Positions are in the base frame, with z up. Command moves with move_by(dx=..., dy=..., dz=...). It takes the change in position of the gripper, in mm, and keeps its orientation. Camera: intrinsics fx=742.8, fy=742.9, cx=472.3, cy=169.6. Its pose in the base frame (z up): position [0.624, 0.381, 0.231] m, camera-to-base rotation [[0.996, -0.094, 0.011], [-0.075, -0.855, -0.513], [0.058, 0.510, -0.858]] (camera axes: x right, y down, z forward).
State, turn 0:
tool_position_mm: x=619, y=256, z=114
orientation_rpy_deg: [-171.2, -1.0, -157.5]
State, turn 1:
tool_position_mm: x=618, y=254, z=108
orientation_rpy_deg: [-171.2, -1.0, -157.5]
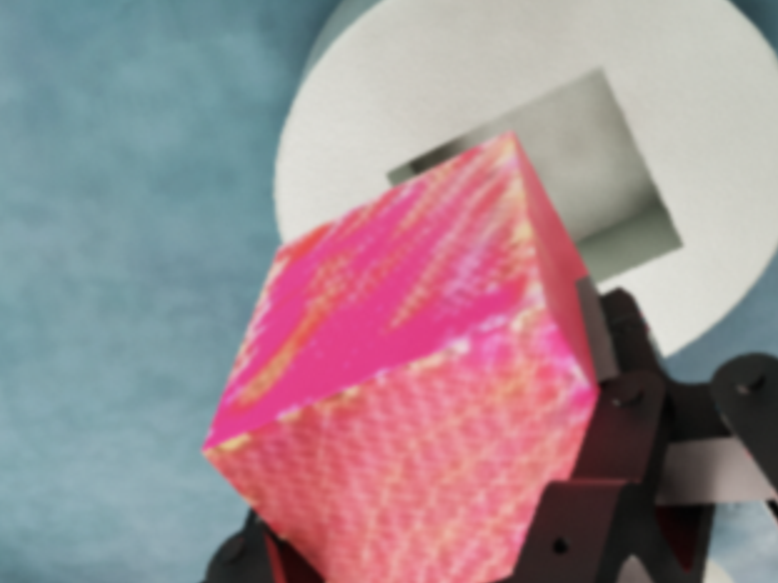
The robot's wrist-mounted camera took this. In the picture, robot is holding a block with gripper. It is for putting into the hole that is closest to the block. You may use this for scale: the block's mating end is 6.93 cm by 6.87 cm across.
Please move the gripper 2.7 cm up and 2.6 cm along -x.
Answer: move_by(dx=-26, dy=0, dz=27)
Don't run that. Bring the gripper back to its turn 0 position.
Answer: move_by(dx=1, dy=2, dz=6)
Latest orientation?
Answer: [-171.2, -1.0, -157.5]
